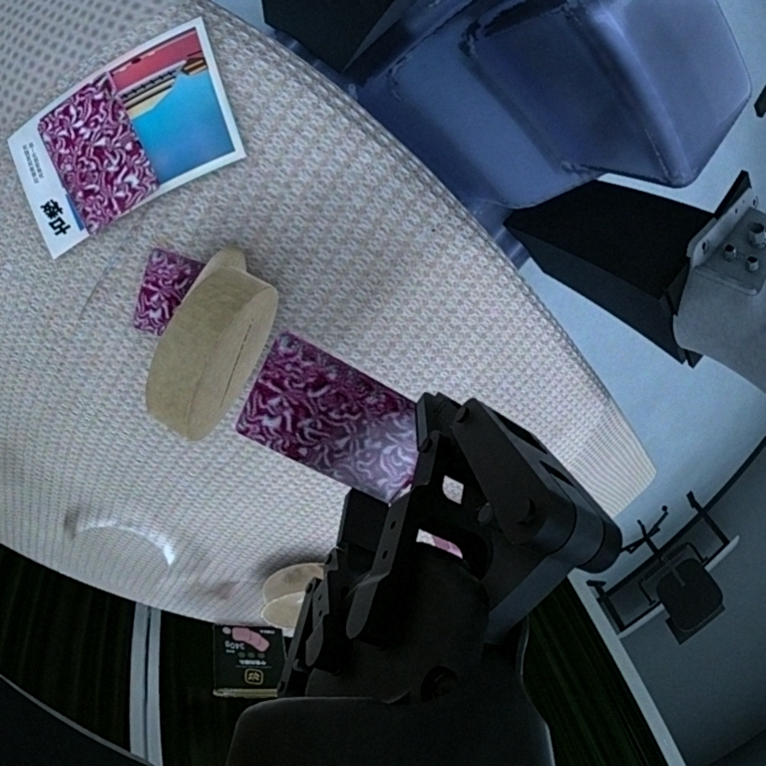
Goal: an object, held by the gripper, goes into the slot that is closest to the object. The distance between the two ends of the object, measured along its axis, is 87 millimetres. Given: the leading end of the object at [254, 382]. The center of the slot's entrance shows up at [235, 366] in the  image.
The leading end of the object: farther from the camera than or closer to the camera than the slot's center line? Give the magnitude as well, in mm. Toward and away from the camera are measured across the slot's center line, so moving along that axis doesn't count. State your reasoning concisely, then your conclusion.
Leading end at [254, 382], slot at [235, 366]
Gap along the axis ≈ 20.2 mm
Pushed straight in, it lands at [216, 361]
Its miss has a component of 18.9 px closer to the camera
Scale that way ≈ 0.55 px/mm
Offset = 18.9 / 0.55 = 34.4 mm
=> Closer, 34.4 mm

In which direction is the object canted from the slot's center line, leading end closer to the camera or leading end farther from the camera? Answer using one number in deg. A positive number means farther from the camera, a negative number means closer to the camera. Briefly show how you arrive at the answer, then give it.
If it were straight, the object would be seen about 79° from end-on
It's seen about 85° from end-on
Its back end leans 85 - 79 = 6° farther from the camera, so its leading end points closer to the camera
=> -6

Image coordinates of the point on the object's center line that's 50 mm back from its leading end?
[354, 435]

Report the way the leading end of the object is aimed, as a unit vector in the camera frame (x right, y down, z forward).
[-0.85, -0.47, -0.22]

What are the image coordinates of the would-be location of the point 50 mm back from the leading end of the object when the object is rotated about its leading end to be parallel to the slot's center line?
[356, 437]

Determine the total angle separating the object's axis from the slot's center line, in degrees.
6 degrees
